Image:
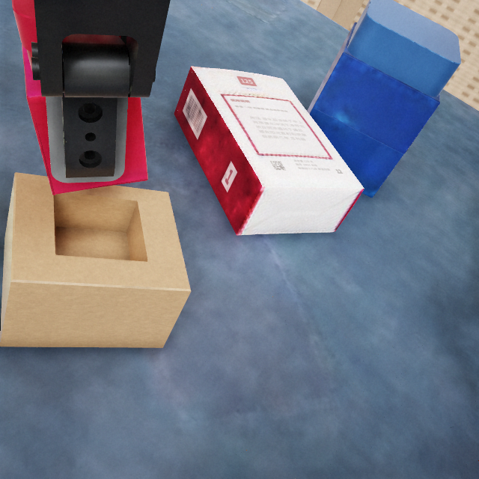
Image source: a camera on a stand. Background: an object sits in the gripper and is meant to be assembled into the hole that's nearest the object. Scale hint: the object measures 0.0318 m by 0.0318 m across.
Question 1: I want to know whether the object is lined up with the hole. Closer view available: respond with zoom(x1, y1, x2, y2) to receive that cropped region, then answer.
zoom(0, 110, 240, 350)
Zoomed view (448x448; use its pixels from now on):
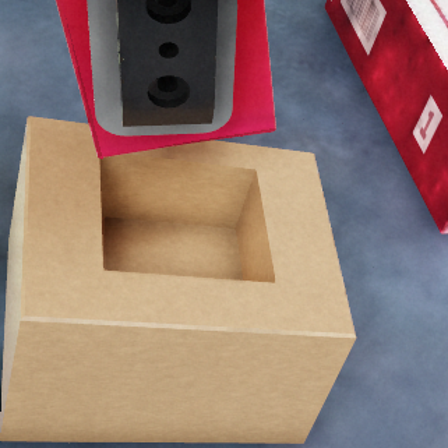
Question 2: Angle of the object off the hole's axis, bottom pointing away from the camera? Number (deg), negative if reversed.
5
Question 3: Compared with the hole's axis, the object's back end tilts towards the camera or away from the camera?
Towards
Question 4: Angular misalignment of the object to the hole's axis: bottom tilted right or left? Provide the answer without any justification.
Right
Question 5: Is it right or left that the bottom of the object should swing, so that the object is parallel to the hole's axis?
Left
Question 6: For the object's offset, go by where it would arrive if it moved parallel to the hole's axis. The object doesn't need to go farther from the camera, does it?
No, it doesn't.
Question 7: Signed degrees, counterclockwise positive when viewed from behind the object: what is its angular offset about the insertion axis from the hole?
+3
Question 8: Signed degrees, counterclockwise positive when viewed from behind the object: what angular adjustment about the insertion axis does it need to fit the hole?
-3
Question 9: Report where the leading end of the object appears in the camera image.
(177, 90)
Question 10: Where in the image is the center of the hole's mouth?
(186, 215)
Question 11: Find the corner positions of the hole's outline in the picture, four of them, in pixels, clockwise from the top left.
(99, 150), (256, 169), (276, 283), (103, 270)
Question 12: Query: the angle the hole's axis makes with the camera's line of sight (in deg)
47 degrees
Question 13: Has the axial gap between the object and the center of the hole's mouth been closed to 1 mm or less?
No
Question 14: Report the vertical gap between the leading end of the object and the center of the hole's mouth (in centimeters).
2.26 cm
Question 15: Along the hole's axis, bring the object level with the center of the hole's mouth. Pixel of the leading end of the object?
(155, 176)
